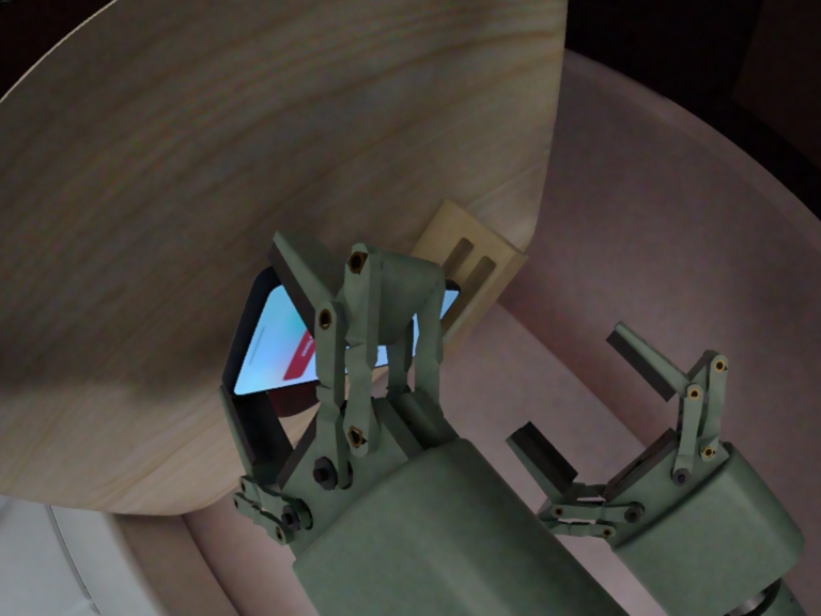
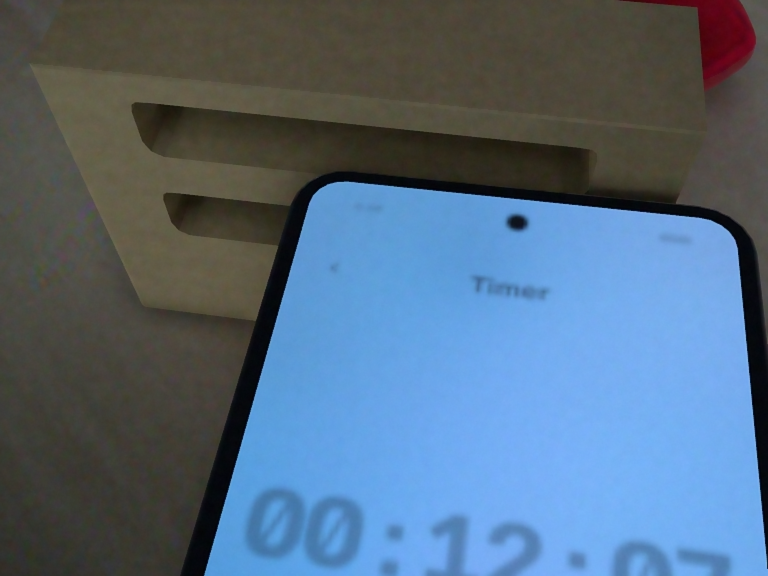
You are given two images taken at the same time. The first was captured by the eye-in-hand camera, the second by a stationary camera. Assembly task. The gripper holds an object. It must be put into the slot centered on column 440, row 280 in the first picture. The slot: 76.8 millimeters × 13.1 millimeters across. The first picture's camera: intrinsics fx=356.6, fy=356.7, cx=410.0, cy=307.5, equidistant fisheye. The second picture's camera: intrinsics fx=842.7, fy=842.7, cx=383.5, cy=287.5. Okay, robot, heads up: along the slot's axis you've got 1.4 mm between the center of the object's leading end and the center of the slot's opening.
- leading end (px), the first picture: (433, 321)
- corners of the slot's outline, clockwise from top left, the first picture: (462, 235), (475, 245), (419, 323), (409, 312)
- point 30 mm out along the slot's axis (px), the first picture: (418, 278)
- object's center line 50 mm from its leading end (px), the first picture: (394, 325)
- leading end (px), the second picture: (517, 203)
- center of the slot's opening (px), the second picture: (363, 235)
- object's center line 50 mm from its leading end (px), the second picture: (491, 480)
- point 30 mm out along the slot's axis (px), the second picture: (334, 375)
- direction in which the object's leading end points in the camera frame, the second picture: [0.16, -0.81, 0.56]
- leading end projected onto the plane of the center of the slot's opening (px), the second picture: (518, 197)
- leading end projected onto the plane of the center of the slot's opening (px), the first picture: (434, 321)
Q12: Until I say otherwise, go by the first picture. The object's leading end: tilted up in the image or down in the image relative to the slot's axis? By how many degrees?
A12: 0°
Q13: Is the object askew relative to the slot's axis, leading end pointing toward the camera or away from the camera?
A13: away
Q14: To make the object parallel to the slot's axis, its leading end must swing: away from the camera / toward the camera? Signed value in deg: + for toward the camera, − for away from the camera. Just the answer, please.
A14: +2
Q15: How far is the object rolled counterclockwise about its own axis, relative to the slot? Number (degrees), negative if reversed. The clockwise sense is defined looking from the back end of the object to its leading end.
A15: +1
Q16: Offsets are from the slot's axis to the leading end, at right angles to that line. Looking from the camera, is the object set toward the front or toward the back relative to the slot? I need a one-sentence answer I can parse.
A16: It is set toward the back.
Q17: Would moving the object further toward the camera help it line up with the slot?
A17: Yes
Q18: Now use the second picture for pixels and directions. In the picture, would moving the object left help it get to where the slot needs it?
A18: Yes
